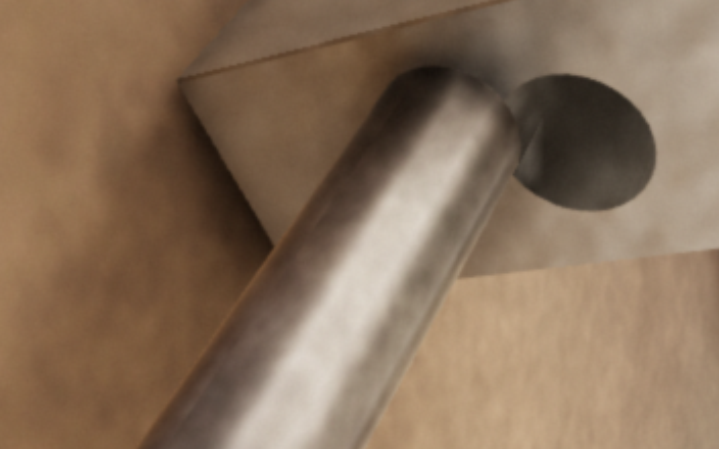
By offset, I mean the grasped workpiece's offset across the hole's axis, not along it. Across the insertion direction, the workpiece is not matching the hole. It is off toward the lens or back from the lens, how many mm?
Back from the lens, 6 mm.

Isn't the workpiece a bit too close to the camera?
No

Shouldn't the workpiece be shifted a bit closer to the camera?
Yes

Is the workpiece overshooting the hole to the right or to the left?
left

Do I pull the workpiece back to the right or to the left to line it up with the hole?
right
